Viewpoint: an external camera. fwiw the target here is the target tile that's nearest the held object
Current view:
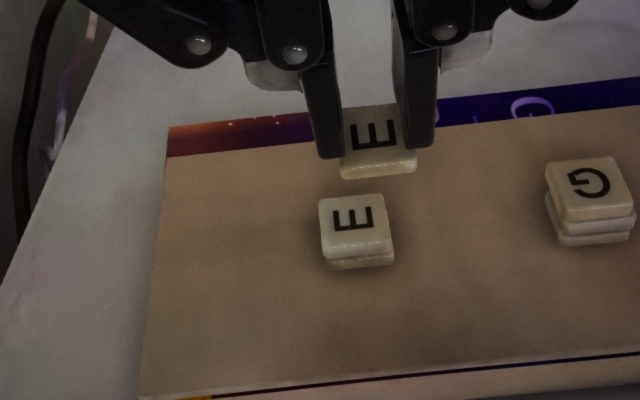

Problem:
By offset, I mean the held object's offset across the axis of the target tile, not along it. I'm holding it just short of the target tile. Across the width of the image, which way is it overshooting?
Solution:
To the right.
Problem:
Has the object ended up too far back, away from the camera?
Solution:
Yes
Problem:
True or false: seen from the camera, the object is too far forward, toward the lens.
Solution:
False
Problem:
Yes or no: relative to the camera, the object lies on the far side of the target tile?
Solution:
Yes
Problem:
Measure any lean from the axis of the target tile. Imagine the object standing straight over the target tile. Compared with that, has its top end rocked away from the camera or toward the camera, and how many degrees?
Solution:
Toward the camera, 13 degrees.
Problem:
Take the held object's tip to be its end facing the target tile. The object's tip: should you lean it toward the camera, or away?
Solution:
toward
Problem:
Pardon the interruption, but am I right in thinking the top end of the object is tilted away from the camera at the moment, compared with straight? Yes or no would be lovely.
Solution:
No
